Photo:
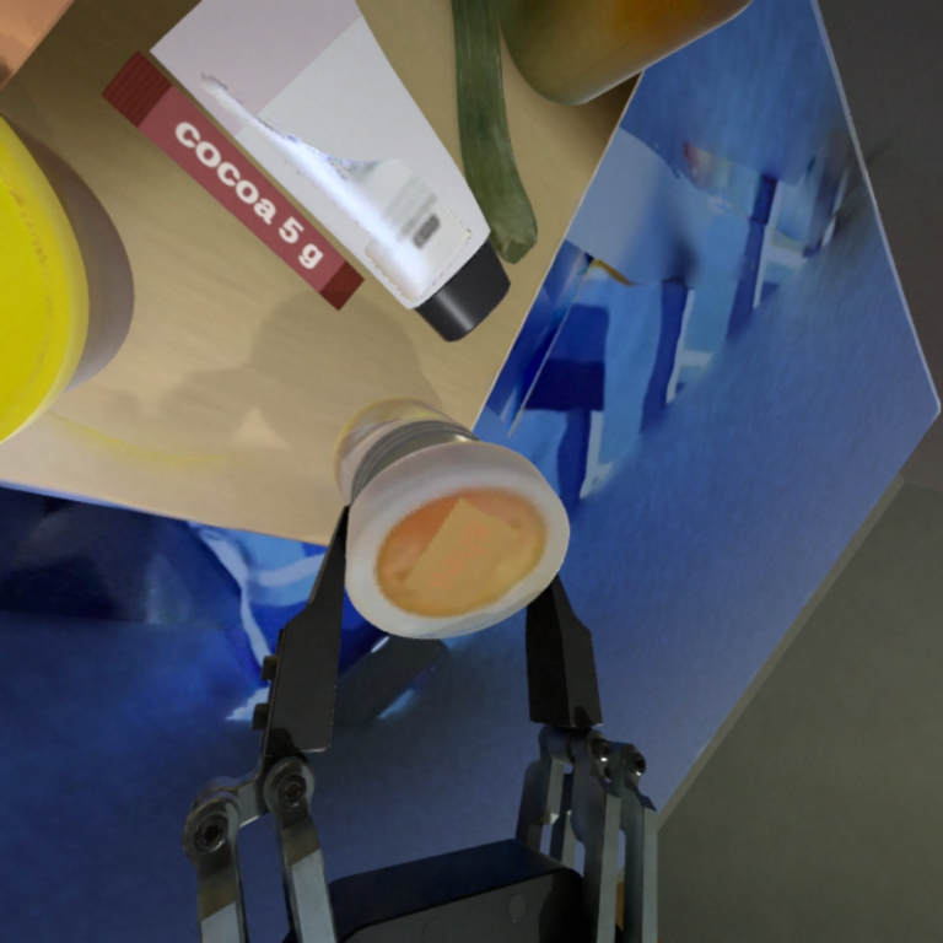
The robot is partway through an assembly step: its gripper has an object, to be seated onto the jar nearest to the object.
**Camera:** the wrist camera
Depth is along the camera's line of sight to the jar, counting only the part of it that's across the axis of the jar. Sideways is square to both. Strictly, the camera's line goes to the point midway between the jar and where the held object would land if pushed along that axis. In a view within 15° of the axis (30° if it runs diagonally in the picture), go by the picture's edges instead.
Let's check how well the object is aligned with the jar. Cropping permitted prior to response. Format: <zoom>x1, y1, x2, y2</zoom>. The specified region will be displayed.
<zoom>280, 340, 620, 680</zoom>
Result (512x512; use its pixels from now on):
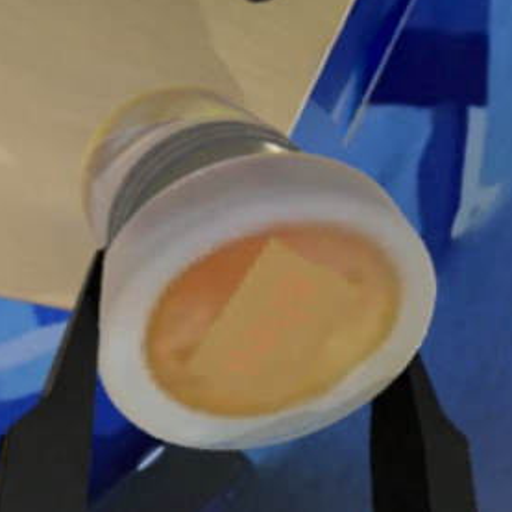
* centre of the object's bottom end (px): (260, 289)
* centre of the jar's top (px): (234, 246)
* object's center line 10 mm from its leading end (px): (271, 321)
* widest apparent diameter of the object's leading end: 320 px
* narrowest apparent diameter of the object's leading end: 232 px
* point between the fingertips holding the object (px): (257, 262)
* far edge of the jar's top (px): (289, 314)
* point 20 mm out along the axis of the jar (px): (265, 283)
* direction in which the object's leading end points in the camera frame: [-0.27, -0.54, 0.80]
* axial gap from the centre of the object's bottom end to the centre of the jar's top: 29.5 mm
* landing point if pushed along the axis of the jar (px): (215, 233)
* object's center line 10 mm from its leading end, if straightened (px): (279, 313)
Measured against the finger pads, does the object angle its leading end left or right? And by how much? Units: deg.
0 degrees
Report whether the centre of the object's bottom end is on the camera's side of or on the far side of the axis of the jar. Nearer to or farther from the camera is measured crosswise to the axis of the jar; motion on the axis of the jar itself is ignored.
camera's side
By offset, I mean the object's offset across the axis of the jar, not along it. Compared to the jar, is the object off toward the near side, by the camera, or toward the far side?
Toward the near side, 7.1 mm.
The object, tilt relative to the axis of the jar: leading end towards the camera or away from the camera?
towards
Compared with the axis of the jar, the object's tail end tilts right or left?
left
